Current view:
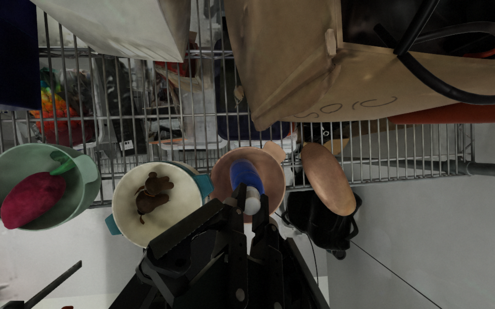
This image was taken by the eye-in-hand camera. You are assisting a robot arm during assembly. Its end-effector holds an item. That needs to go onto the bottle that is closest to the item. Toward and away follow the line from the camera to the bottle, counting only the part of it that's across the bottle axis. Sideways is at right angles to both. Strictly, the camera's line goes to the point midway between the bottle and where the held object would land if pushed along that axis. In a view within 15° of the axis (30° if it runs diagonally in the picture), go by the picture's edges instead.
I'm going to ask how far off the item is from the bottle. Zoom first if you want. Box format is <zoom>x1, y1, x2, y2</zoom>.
<zoom>200, 130, 300, 230</zoom>
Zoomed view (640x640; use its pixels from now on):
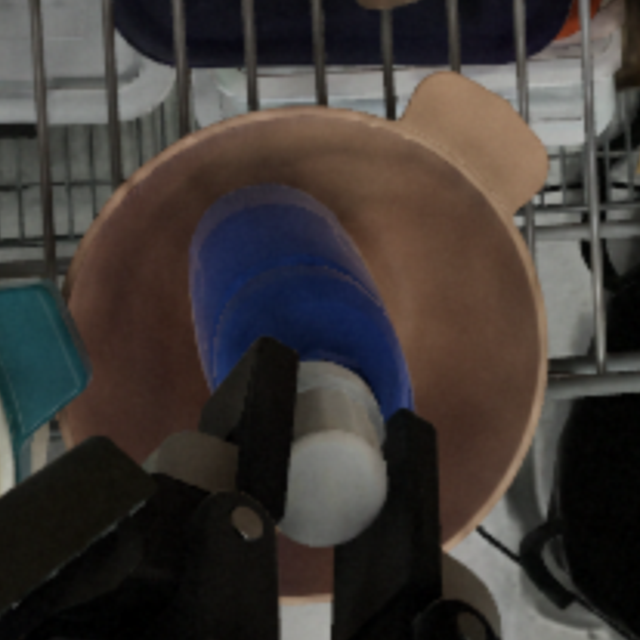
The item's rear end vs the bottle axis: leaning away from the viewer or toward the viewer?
Away
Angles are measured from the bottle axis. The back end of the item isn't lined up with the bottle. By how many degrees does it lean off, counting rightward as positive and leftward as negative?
-4°
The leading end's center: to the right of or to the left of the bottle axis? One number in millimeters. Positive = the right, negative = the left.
-3.8
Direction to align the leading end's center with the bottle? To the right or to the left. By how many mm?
3.8 mm right
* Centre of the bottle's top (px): [328, 412]
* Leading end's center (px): [310, 425]
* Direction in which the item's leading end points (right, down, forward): [-0.11, -0.17, 0.98]
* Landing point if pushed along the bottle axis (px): [307, 418]
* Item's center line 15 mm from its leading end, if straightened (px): [321, 450]
